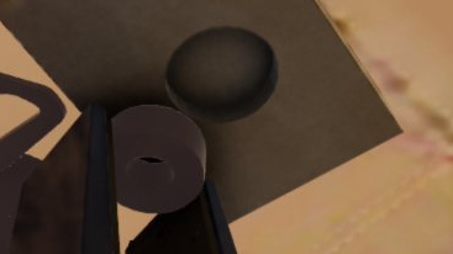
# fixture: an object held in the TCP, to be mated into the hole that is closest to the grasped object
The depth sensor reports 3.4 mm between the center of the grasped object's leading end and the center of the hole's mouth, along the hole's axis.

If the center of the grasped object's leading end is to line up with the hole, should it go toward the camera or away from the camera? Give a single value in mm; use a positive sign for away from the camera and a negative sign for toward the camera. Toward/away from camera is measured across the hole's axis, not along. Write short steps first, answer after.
Leading end at (153, 144), hole at (221, 76)
Gap along the axis ≈ 3.4 mm
Pushed straight in, it lands at (152, 136)
Its miss has a component of 47.6 px away from the camera
Scale that way ≈ 3.82 px/mm
Offset = 47.6 / 3.82 = 12.5 mm
Answer: -12.5

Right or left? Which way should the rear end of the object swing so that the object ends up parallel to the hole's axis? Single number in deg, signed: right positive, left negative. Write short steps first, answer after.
Leading end at (153, 144)
10 mm back along its center line: (149, 175)
If it were straight, that would be at (156, 172)
The difference has a component of 7.2 px left
At about 4.76 px/mm, that's 7.2 / 4.76 = 1.5 mm
Its rear end leans asin(1.5 / 10) = 9° that way, so its leading end points right
Answer: +9

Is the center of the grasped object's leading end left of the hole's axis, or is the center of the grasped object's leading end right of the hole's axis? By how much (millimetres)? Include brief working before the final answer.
Leading end at (153, 144), hole at (221, 76)
Gap along the axis ≈ 3.4 mm
Pushed straight in, it lands at (152, 136)
Its miss has a component of 78.6 px left
Scale that way ≈ 4.61 px/mm
Offset = 78.6 / 4.61 = 17.0 mm
Answer: left, 17.0 mm

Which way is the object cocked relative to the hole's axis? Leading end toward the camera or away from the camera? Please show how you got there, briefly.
Leading end at (153, 144)
10 mm back along its center line: (149, 175)
If it were straight, that would be at (156, 172)
The difference has a component of 2.5 px away from the camera
At about 3.82 px/mm, that's 2.5 / 3.82 = 0.7 mm
Its rear end leans asin(0.7 / 10) = 4° that way, so its leading end points toward the camera
Answer: toward
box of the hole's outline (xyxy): [164, 25, 278, 123]
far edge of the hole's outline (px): (228, 122)
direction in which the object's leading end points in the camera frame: [0.16, -0.57, 0.81]
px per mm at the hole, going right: 4.7
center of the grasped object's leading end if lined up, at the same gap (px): (223, 84)
